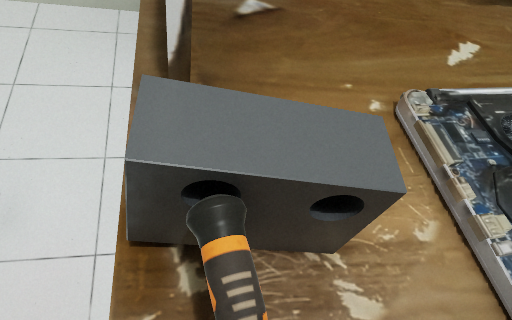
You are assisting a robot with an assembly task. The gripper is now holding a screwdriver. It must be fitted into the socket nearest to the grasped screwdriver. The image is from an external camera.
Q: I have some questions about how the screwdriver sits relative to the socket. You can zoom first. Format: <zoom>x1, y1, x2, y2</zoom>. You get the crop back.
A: <zoom>130, 100, 350, 320</zoom>
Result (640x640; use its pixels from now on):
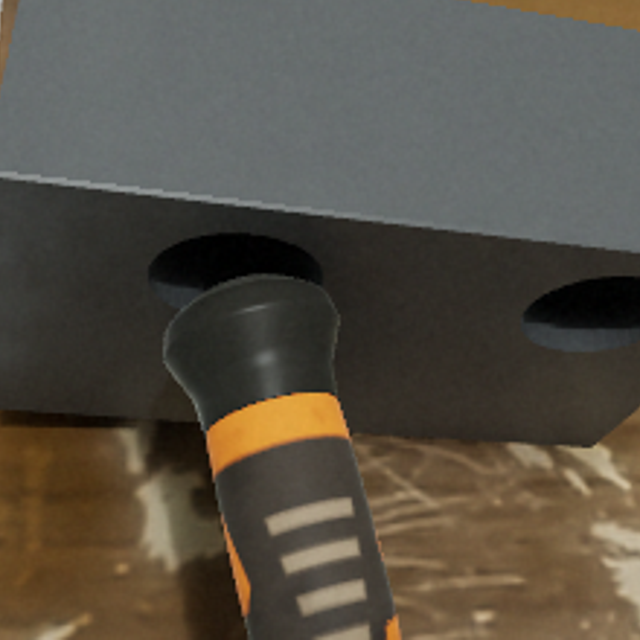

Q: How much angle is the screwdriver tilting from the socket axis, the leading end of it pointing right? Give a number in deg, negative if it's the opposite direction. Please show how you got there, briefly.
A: Leading end at (240, 288)
30 mm back along its center line: (303, 544)
If it were straight, that would be at (232, 547)
The difference has a component of 72.0 px right
At about 9.71 px/mm, that's 72.0 / 9.71 = 7.4 mm
Its rear end leans asin(7.4 / 30) = 14° that way, so its leading end points left
=> -14

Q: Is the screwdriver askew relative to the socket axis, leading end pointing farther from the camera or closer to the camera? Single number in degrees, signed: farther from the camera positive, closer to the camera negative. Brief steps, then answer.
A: If it were straight, the screwdriver would be seen about 61° from end-on
It's seen about 67° from end-on
Its rear end leans 67 - 61 = 6° farther from the camera, so its leading end points closer to the camera
=> -6

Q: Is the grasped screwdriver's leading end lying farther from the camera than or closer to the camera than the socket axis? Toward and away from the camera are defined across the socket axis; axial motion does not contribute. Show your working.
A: Leading end at (240, 288), socket at (236, 279)
Gap along the axis ≈ 4.1 mm
Pushed straight in, it lands at (241, 258)
Its miss has a component of 21.2 px closer to the camera
Scale that way ≈ 4.13 px/mm
Offset = 21.2 / 4.13 = 5.1 mm
=> Closer
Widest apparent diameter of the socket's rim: 176 px
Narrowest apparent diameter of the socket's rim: 87 px
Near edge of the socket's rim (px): (237, 233)
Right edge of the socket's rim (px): (323, 281)
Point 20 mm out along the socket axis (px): (231, 433)
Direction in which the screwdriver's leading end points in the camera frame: [-0.28, -0.84, 0.46]
